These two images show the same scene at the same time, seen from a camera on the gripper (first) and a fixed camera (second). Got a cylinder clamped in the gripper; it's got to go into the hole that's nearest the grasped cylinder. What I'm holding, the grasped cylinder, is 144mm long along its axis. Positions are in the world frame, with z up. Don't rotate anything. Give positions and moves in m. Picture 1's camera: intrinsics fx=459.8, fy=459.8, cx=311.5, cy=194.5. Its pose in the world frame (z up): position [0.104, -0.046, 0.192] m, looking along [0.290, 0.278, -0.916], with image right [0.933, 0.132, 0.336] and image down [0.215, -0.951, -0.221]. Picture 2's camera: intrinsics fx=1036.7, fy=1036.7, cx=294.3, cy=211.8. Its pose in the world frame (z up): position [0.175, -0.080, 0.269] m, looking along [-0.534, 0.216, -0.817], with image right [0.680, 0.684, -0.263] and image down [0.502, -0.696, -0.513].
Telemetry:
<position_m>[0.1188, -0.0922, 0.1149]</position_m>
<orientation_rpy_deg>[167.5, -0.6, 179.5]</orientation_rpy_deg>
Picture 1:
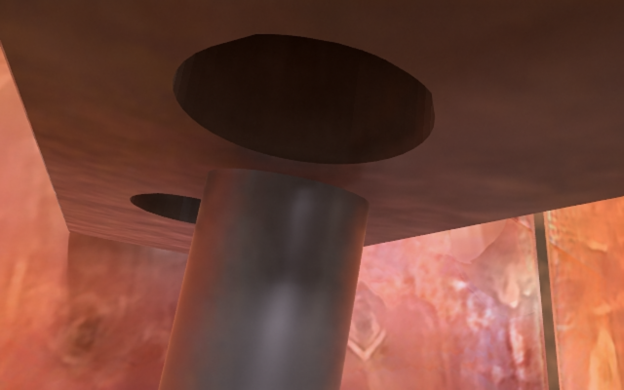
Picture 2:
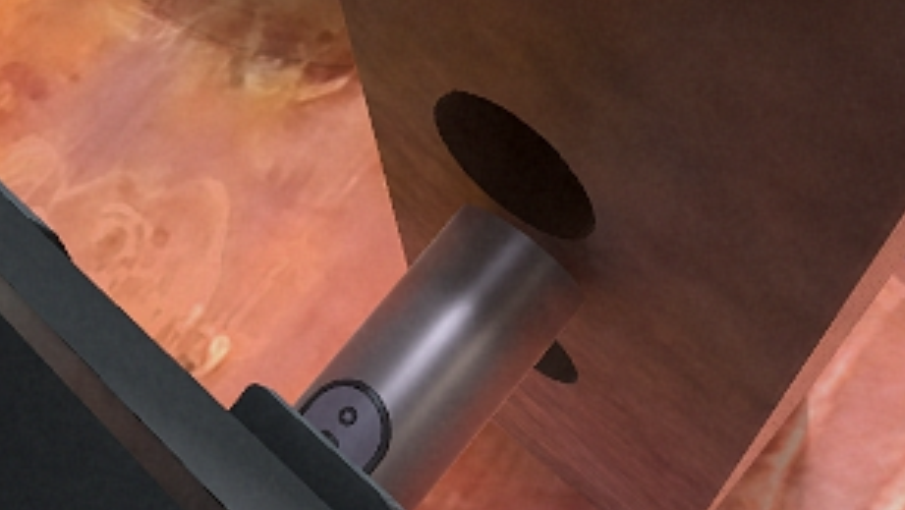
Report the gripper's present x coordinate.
0.1188
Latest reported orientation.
[167.5, -0.6, 179.5]
